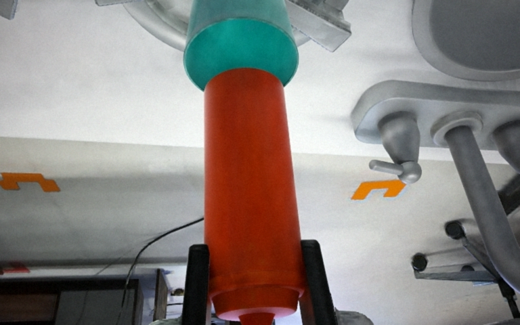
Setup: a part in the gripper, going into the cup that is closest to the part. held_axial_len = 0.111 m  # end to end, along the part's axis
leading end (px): (244, 93)
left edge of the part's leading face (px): (204, 96)
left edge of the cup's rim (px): (186, 67)
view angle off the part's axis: 53°
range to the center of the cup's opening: 18.3 cm
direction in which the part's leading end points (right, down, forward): [-0.07, -0.88, 0.47]
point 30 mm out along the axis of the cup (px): (244, 121)
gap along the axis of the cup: 5.1 mm
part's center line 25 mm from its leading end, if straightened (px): (246, 140)
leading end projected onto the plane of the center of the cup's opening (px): (243, 85)

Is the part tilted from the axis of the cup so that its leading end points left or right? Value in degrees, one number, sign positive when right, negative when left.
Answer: 0

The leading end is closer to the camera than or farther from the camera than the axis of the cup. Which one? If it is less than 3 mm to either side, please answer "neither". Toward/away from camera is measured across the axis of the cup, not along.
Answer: farther

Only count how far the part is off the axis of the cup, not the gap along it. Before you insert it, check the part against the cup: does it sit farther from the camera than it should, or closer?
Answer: Farther

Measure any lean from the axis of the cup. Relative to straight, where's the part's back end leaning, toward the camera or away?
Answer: It's leaning away from the camera.

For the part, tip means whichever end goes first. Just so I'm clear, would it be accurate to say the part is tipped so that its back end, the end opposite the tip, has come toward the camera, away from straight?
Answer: No
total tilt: 4°
